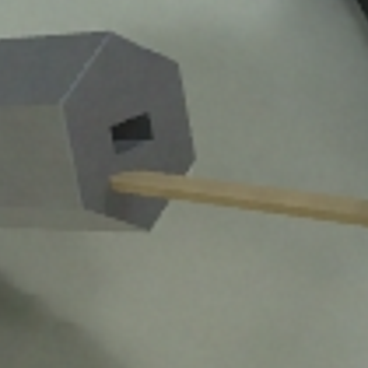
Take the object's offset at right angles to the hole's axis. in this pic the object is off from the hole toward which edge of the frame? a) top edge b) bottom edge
b
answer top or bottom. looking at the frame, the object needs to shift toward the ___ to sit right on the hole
top
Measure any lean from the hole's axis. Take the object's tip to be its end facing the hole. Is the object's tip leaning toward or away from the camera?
It's leaning away from the camera.
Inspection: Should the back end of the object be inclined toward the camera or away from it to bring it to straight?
The back end should be inclined 5° away from the camera.
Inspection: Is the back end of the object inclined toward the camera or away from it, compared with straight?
The back end is inclined 5° toward the camera.
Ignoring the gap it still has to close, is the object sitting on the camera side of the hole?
Yes
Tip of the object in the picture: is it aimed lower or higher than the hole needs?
higher
